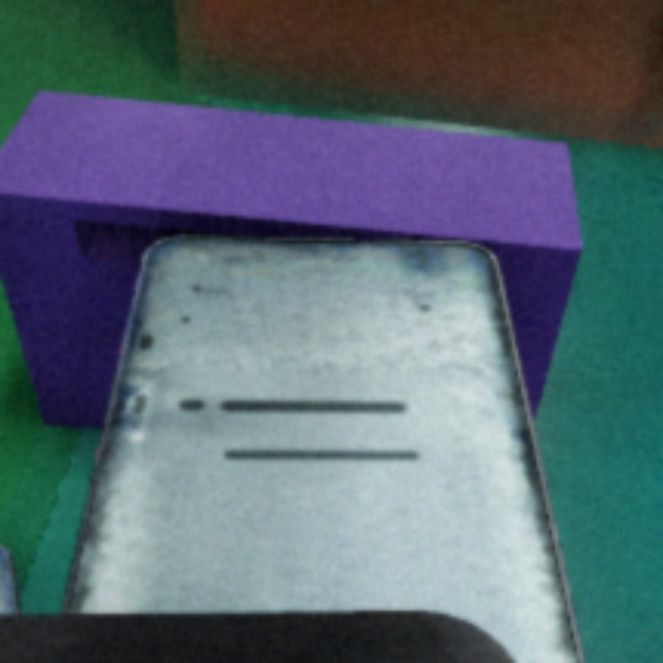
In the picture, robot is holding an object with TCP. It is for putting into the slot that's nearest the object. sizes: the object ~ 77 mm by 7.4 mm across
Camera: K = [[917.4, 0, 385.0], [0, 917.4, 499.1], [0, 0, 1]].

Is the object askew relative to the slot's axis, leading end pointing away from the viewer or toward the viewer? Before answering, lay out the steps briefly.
If it were straight, the object would be seen about 35° from end-on
It's seen about 33° from end-on
Its back end leans 35 - 33 = 2° toward the viewer, so its leading end points away from the viewer
So: away
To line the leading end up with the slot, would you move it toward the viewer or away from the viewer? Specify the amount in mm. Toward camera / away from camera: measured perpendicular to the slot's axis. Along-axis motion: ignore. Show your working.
Leading end at [323, 251], slot at [246, 254]
Gap along the axis ≈ 7.0 mm
Pushed straight in, it lands at [326, 234]
Its miss has a component of 40.3 px toward the viewer
Scale that way ≈ 3.62 px/mm
Offset = 40.3 / 3.62 = 11.1 mm
So: away, 11.1 mm
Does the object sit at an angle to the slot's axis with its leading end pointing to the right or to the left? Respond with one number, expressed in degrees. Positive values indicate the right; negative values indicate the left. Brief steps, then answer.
Leading end at [323, 251]
50 mm back along its center line: [322, 402]
If it were straight, that would be at [296, 405]
The difference has a component of 24.3 px to the right
At about 5.31 px/mm, that's 24.3 / 5.31 = 4.6 mm
Its back end leans asin(4.6 / 50) = 5° that way, so its leading end points to the left
So: -5
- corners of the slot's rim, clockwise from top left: [73, 219], [417, 252], [412, 288], [81, 256]
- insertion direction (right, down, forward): [0.06, -0.76, 0.65]
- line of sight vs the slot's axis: 36 deg
